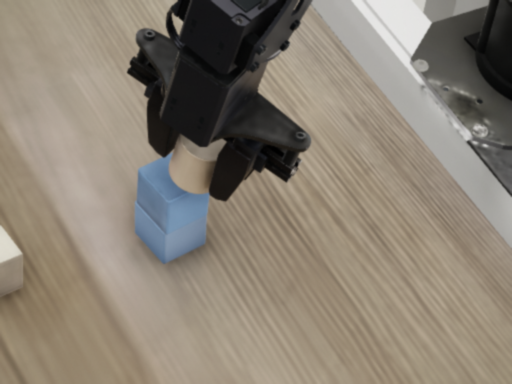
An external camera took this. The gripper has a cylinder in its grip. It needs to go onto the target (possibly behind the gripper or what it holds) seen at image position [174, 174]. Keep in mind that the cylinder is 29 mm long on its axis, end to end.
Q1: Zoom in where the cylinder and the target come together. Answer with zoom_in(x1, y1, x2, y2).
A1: zoom_in(90, 100, 260, 270)
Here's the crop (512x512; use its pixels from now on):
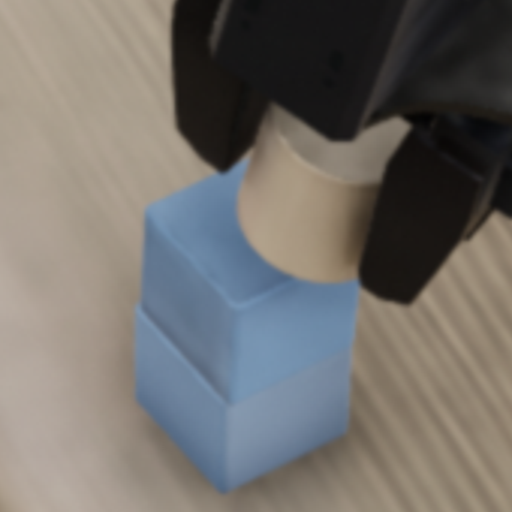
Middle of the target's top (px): (254, 223)
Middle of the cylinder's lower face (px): (316, 219)
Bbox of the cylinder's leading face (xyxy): [235, 154, 395, 285]
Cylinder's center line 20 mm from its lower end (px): (342, 149)
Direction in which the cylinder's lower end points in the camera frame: [-0.25, 0.59, 0.77]
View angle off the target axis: 44°
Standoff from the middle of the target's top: 11.7 mm
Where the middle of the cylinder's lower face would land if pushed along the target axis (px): (312, 265)
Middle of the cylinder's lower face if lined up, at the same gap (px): (257, 177)
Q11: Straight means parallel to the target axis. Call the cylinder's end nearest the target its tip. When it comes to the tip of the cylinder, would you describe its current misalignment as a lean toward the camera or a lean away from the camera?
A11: Away
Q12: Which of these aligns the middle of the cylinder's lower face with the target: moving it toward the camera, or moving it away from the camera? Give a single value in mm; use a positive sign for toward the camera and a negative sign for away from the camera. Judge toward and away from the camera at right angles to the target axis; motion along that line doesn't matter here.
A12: -9.3
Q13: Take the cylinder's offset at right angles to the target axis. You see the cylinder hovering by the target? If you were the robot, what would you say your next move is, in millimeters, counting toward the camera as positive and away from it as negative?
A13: -9.3 mm
